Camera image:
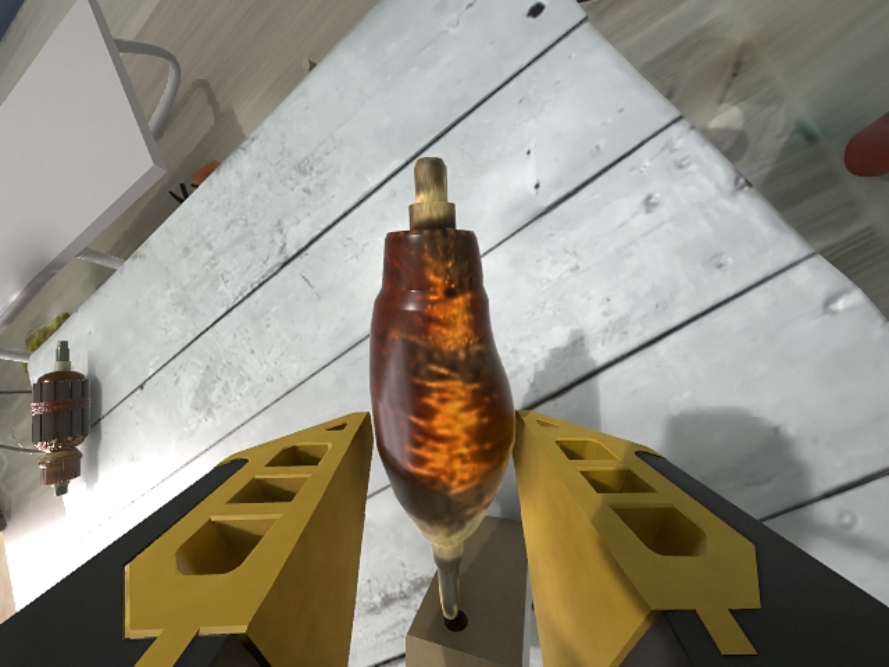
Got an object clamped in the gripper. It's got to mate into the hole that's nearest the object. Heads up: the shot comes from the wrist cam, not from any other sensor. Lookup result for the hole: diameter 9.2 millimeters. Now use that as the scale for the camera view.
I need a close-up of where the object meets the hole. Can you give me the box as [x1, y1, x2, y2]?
[390, 527, 530, 667]
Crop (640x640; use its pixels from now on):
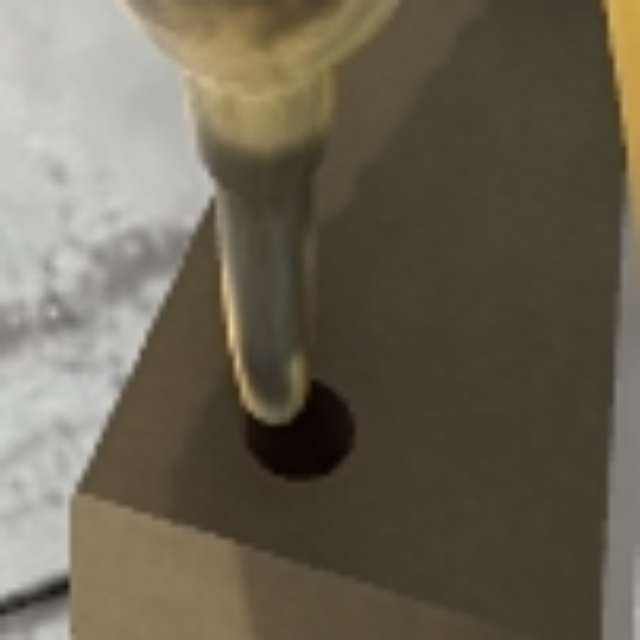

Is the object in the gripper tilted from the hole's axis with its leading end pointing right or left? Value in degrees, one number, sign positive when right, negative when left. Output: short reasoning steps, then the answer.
Leading end at (274, 388)
30 mm back along its center line: (257, 116)
If it were straight, that would be at (270, 12)
The difference has a component of 12.3 px left
At about 12.43 px/mm, that's 12.3 / 12.43 = 1.0 mm
Its back end leans asin(1.0 / 30) = 2° that way, so its leading end points right
Answer: 2

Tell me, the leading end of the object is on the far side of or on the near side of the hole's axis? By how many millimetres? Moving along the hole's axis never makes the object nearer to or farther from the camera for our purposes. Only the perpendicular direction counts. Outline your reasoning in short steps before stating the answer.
Leading end at (274, 388), hole at (299, 427)
Gap along the axis ≈ 3.3 mm
Pushed straight in, it lands at (275, 430)
Its miss has a component of 3.4 px to the near side
Scale that way ≈ 11.2 px/mm
Offset = 3.4 / 11.2 = 0.3 mm
Answer: Near side, 0.3 mm

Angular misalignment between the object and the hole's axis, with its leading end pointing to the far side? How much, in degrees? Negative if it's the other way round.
19

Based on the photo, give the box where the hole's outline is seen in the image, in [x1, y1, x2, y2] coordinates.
[244, 378, 354, 480]

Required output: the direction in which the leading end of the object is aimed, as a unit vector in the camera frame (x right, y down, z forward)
[0.05, 0.96, 0.28]
